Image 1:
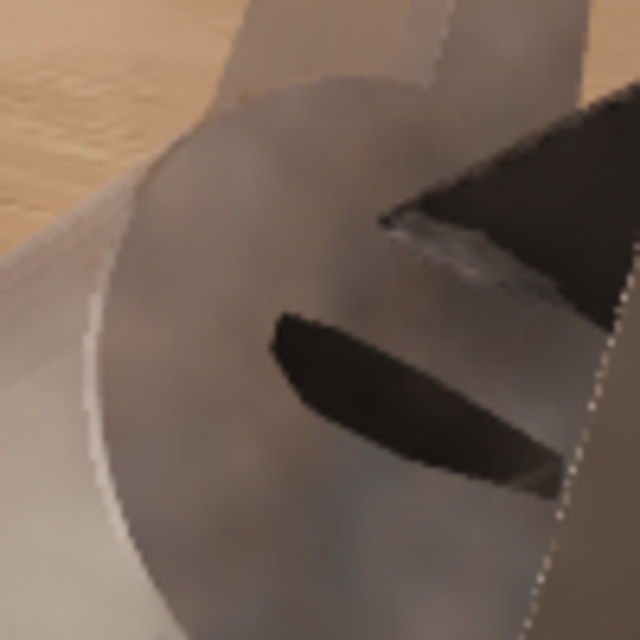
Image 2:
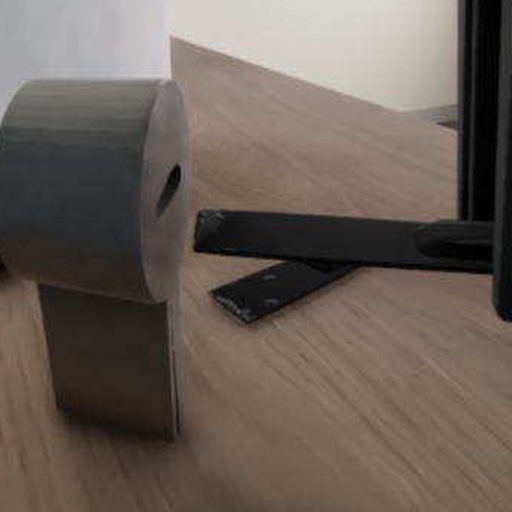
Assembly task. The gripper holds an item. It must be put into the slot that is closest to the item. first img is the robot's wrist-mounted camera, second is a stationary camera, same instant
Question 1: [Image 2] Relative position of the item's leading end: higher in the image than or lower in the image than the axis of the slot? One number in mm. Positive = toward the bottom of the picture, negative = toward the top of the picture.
6

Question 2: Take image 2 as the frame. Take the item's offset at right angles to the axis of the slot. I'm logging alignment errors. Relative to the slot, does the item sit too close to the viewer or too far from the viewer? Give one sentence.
It sits too far from the viewer.

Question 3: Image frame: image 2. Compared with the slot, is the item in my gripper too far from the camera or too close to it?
It's too far from the camera.

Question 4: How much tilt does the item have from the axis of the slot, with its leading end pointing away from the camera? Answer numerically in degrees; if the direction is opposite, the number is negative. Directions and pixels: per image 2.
2

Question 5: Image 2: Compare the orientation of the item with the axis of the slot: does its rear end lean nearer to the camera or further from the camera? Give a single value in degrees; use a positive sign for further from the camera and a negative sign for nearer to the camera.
-2

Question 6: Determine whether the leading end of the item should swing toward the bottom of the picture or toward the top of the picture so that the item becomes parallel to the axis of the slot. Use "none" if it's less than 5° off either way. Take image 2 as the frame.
none
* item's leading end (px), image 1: (487, 284)
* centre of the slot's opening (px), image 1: (418, 417)
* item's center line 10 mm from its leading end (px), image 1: (596, 233)
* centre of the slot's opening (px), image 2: (169, 188)
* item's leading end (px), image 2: (191, 227)
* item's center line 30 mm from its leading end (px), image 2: (402, 240)
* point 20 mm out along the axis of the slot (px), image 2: (299, 200)
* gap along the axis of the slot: 4 mm
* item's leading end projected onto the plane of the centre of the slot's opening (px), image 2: (170, 225)
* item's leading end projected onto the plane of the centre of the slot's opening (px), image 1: (450, 305)

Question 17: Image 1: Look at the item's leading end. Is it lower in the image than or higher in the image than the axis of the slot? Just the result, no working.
higher

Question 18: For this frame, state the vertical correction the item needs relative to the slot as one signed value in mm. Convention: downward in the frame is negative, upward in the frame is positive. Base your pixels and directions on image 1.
-4 mm
